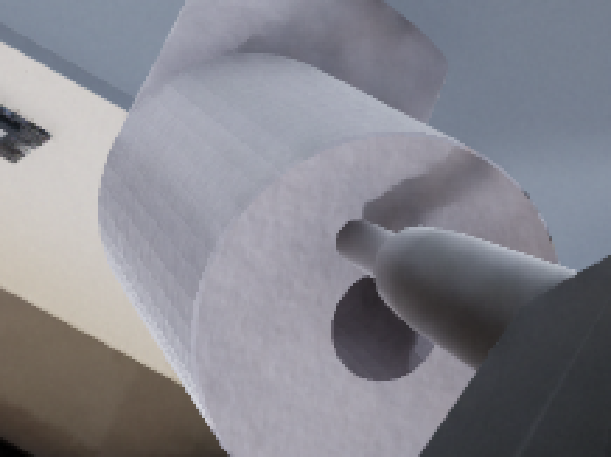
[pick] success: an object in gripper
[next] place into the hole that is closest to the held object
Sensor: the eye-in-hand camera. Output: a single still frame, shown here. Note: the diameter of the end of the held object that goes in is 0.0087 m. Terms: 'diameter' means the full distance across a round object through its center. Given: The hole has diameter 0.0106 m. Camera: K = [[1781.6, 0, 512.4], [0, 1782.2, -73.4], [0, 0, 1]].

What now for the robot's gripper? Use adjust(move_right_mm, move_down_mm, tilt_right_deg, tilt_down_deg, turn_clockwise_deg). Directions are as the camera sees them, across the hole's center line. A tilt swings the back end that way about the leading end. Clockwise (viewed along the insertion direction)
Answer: adjust(3.7, 9.0, 1, 5, 0)

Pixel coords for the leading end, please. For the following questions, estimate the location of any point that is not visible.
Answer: (357, 241)

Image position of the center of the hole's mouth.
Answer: (386, 325)

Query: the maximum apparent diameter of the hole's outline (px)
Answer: 116 px

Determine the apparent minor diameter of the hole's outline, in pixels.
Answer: 104 px

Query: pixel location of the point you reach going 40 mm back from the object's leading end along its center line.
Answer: (510, 315)

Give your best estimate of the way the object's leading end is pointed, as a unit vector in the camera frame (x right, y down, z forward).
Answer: [-0.35, 0.04, 0.94]

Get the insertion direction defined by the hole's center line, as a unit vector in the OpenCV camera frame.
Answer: [-0.36, -0.06, 0.93]

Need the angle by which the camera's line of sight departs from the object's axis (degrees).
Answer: 17 deg

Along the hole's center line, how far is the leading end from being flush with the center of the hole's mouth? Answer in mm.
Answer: 3.1 mm

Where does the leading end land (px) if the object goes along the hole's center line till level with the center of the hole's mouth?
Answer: (347, 234)

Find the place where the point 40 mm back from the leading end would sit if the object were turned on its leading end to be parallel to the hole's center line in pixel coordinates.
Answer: (517, 369)

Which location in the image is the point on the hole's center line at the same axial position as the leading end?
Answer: (396, 334)
